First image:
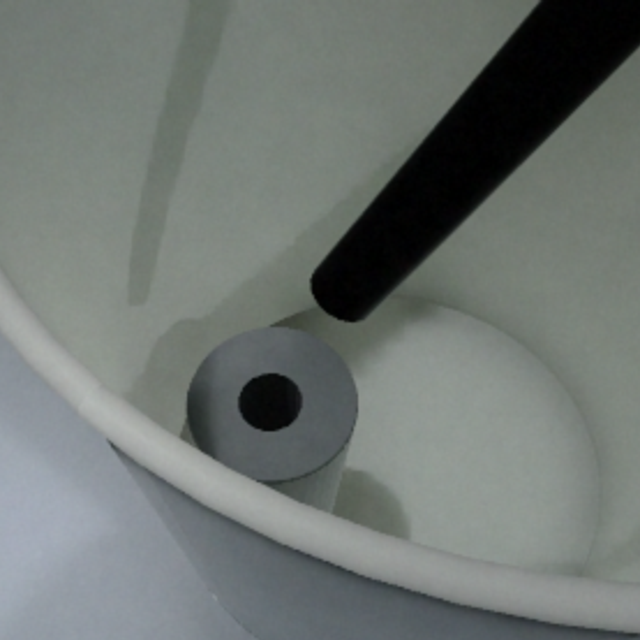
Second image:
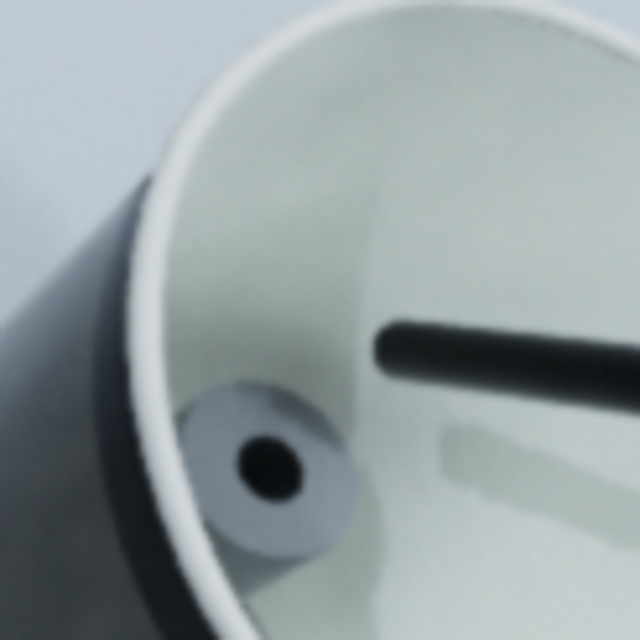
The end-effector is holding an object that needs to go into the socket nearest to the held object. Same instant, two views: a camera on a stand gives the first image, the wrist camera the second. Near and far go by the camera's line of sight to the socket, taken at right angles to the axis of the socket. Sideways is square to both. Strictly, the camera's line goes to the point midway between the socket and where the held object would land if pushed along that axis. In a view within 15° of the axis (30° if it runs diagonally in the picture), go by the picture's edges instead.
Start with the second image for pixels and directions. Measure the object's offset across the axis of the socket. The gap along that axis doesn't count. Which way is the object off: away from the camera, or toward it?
toward

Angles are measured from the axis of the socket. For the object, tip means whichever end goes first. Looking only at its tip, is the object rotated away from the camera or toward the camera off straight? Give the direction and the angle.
Away from the camera, 22°

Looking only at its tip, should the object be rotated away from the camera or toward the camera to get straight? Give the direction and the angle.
Toward the camera, 22°

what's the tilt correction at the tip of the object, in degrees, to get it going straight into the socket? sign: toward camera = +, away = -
+22°

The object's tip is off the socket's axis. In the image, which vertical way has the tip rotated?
Up
